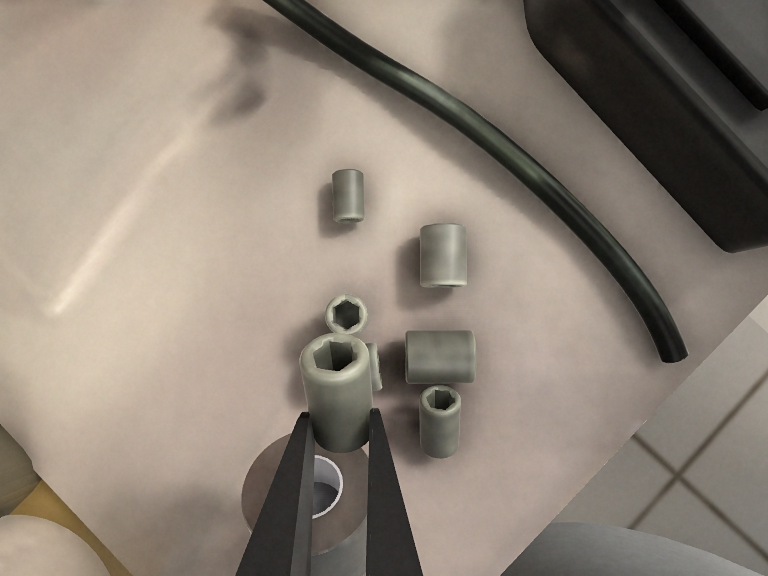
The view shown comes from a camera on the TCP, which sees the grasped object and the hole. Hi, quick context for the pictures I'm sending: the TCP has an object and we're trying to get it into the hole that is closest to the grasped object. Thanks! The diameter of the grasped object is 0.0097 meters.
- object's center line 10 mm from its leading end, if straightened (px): (339, 390)
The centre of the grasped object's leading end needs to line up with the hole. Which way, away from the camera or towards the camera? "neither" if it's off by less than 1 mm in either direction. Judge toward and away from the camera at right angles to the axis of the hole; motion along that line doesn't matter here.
away
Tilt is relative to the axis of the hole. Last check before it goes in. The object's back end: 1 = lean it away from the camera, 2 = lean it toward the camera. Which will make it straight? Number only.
2
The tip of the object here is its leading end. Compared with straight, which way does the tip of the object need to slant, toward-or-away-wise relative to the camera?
Away from the camera
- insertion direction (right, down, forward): [0.02, 0.74, 0.67]
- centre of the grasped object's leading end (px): (344, 429)
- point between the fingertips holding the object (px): (342, 405)
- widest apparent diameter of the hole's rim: 65 px
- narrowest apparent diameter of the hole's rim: 57 px
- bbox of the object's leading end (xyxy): [313, 405, 375, 456]
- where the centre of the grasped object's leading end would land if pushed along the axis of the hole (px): (353, 507)
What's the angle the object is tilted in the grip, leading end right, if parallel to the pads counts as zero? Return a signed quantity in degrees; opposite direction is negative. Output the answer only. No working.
+1
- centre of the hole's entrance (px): (308, 485)
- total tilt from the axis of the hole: 5 degrees
